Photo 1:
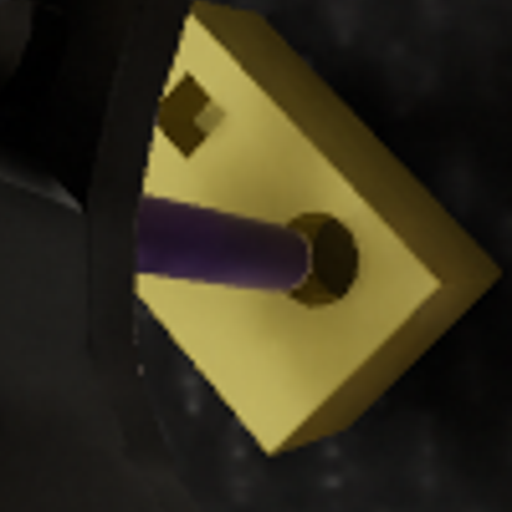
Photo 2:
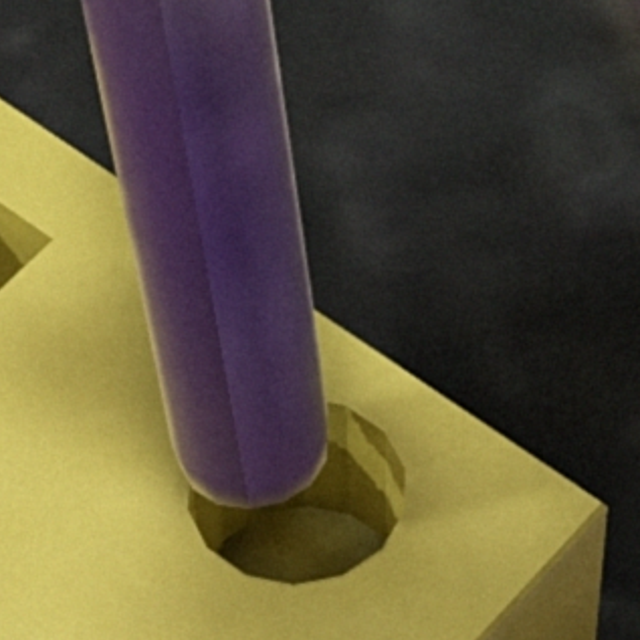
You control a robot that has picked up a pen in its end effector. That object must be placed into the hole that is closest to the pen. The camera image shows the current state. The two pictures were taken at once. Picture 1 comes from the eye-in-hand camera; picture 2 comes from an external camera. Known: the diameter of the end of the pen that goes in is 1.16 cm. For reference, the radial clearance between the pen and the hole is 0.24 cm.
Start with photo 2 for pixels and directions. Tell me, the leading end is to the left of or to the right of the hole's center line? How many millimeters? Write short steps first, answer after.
Leading end at x=255, y=465, hole at x=296, y=489
Gap along the axis ≈ 3.9 mm
Pushed straight in, it lands at x=257, y=493
Its miss has a component of 38.9 px to the left
Scale that way ≈ 13.55 px/mm
Offset = 38.9 / 13.55 = 2.9 mm
So: 2.9 mm left

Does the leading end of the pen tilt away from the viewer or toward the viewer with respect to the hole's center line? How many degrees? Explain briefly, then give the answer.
Leading end at x=255, y=465
30 mm back along its center line: x=208, y=175
If it were straight, that would be at x=234, y=218
The difference has a component of 47.0 px away from the viewer
At about 12.33 px/mm, that's 47.0 / 12.33 = 3.8 mm
Its rear end leans asin(3.8 / 30) = 7° that way, so its leading end points toward the viewer
So: 7° toward
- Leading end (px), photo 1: x=288, y=260
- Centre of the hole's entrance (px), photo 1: x=314, y=259
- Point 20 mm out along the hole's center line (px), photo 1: x=258, y=265
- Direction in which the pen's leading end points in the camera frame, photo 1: [0.62, 0.21, 0.76]
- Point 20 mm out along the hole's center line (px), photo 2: x=286, y=335
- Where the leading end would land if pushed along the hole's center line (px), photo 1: x=299, y=259

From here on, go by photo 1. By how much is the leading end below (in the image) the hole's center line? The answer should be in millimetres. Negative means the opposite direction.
-0.3
